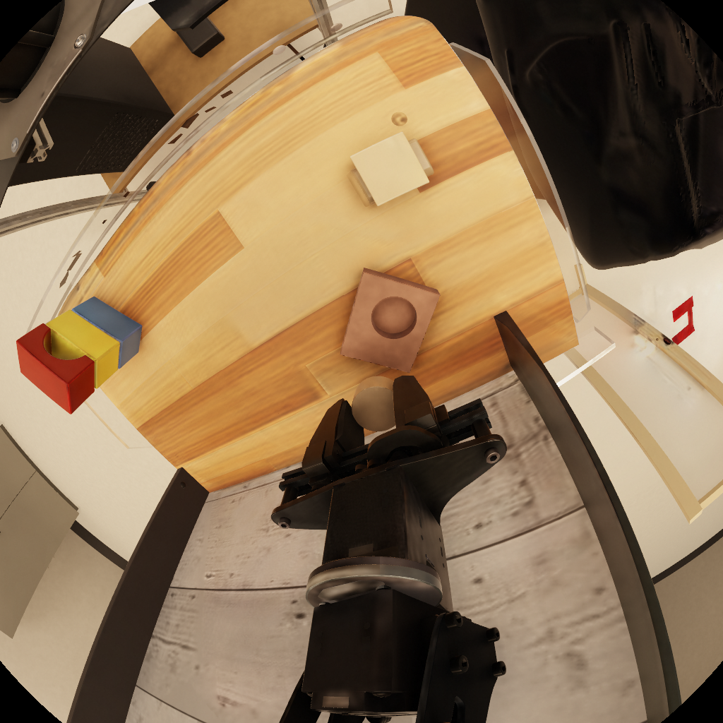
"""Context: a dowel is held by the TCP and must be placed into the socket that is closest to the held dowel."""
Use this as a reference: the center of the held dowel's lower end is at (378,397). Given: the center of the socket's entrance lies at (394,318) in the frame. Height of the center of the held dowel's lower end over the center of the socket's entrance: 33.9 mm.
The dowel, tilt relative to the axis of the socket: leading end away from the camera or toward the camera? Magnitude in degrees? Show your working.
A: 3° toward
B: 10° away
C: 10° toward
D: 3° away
If it were straight, the dowel would be seen about 36° from end-on
It's seen about 26° from end-on
Its tail end leans 36 - 26 = 10° toward the camera, so its leading end points away from the camera
Answer: B

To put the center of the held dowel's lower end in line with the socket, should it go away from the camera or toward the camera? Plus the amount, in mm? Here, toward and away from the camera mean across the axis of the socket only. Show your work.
Leading end at (378,397), socket at (394,318)
Gap along the axis ≈ 33.9 mm
Pushed straight in, it lands at (378,367)
Its miss has a component of 48.2 px away from the camera
Scale that way ≈ 1.44 px/mm
Offset = 48.2 / 1.44 = 33.5 mm
Answer: Toward, 33.5 mm

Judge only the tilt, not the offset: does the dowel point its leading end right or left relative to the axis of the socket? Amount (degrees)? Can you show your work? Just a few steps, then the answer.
Leading end at (378,397)
10 mm back along its center line: (377,406)
If it were straight, that would be at (378,408)
The difference has a component of 0.7 px left
At about 1.87 px/mm, that's 0.7 / 1.87 = 0.4 mm
Its tail end leans asin(0.4 / 10) = 2° that way, so its leading end points right
Answer: Right, 2°
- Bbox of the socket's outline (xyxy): [371, 296, 416, 338]
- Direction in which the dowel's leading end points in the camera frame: [0.09, -0.34, 0.94]
